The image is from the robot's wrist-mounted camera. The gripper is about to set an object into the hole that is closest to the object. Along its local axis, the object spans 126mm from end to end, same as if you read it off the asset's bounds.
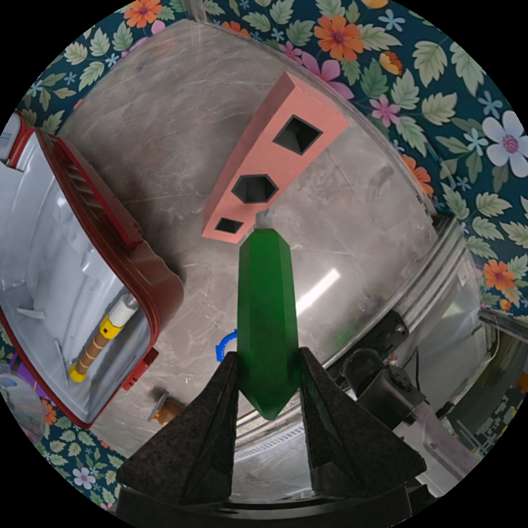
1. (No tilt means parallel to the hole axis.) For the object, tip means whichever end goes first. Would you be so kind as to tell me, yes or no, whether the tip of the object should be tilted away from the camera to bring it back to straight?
No
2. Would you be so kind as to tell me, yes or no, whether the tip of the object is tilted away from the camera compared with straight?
Yes
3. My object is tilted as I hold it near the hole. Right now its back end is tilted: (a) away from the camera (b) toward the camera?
b
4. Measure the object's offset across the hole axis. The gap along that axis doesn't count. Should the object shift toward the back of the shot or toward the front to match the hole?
Toward the front
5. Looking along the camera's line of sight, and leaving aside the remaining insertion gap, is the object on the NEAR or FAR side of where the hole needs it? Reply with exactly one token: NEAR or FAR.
FAR
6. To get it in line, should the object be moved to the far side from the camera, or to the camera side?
To the camera side, 2.0 mm.
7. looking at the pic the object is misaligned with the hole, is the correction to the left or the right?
to the left
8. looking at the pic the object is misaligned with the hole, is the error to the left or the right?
to the right
